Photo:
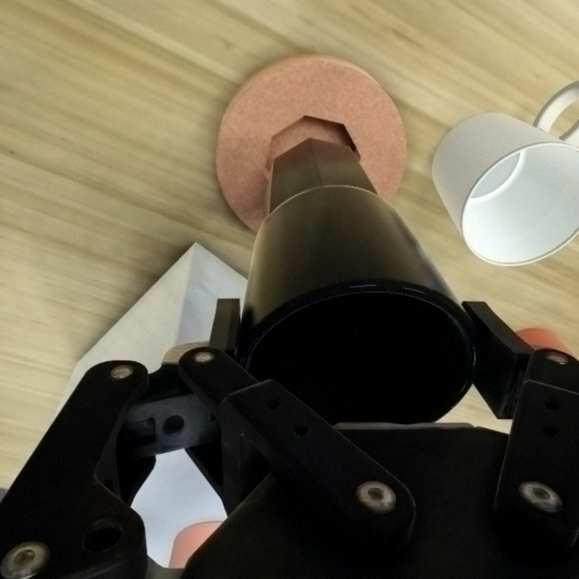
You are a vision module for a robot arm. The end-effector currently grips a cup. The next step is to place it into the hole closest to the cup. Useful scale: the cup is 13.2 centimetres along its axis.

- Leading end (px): [315, 186]
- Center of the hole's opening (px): [311, 165]
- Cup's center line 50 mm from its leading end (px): [326, 238]
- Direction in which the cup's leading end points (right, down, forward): [-0.06, -0.63, 0.78]
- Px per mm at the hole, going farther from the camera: 1.5
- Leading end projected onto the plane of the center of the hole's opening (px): [307, 153]
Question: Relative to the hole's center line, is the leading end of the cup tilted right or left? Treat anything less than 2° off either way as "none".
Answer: none
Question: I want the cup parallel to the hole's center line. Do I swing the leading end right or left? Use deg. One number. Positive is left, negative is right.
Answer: 1
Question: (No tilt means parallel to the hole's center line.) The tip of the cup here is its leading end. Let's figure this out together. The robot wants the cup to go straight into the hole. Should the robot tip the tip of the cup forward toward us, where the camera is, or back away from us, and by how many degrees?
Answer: Back away from us, 3 degrees.
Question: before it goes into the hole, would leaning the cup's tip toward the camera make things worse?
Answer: yes
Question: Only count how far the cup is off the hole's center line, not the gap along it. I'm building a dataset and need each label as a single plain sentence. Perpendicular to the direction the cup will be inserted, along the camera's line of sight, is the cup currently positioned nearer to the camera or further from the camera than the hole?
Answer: It is positioned nearer to the camera.
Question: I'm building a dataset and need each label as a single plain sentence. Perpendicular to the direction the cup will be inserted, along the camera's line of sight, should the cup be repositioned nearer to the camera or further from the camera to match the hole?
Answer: It should be repositioned further from the camera.
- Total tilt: 3°
